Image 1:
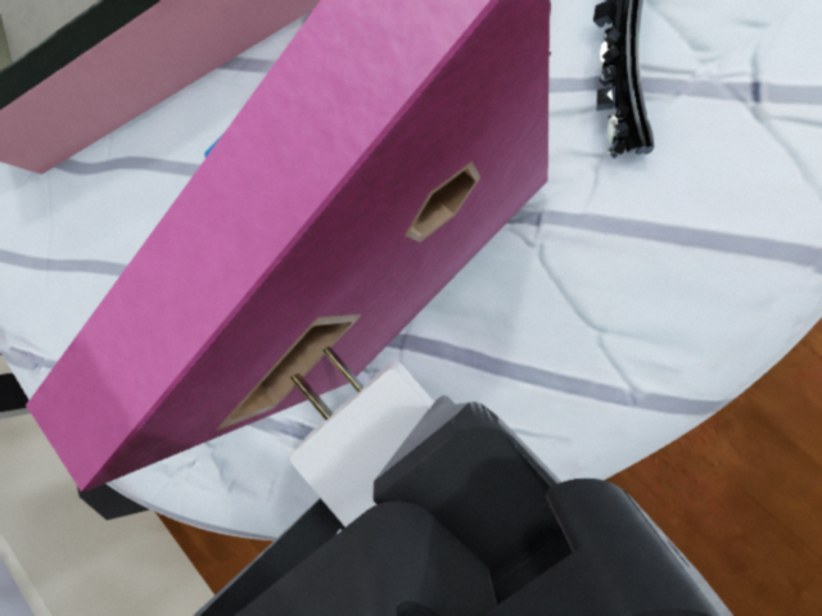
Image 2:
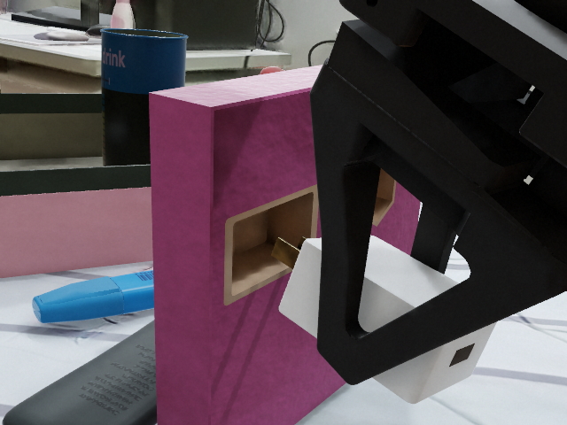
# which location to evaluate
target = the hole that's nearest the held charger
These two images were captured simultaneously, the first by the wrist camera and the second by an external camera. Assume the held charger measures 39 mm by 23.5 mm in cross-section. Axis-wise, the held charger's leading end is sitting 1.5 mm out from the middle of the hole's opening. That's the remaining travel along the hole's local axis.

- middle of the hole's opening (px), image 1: (293, 369)
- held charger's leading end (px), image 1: (309, 361)
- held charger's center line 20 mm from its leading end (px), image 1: (352, 411)
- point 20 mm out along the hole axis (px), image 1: (335, 420)
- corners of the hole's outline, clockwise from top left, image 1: (313, 325), (353, 321), (277, 402), (226, 422)
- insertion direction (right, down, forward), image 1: [-0.67, -0.71, 0.20]
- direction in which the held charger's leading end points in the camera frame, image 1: [-0.66, -0.75, 0.03]
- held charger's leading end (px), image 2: (287, 245)
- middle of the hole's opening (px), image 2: (274, 241)
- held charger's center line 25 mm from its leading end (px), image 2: (346, 282)
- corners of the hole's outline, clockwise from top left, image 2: (233, 223), (313, 191), (309, 256), (231, 297)
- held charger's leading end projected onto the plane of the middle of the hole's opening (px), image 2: (283, 243)
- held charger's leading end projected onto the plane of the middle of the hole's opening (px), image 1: (306, 357)
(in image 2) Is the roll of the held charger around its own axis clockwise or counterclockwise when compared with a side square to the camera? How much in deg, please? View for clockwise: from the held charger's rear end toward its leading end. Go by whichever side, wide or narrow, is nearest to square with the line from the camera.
21° counterclockwise
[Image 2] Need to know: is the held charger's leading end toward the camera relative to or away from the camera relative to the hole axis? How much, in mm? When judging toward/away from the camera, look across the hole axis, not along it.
5 mm away
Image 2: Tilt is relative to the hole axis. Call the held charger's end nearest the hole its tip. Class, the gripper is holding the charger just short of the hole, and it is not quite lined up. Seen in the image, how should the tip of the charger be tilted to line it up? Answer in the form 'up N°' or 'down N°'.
down 10°
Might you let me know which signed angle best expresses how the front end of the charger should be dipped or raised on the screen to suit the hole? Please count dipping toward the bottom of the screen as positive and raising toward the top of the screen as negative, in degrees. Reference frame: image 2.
+10°
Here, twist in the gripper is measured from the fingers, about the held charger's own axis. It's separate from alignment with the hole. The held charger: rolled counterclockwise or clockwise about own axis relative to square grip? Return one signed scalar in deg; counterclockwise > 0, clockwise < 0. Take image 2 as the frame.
-10
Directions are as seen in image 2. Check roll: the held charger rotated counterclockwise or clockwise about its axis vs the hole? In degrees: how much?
15° clockwise
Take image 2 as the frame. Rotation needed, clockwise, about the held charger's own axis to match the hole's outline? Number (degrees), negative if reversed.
-15
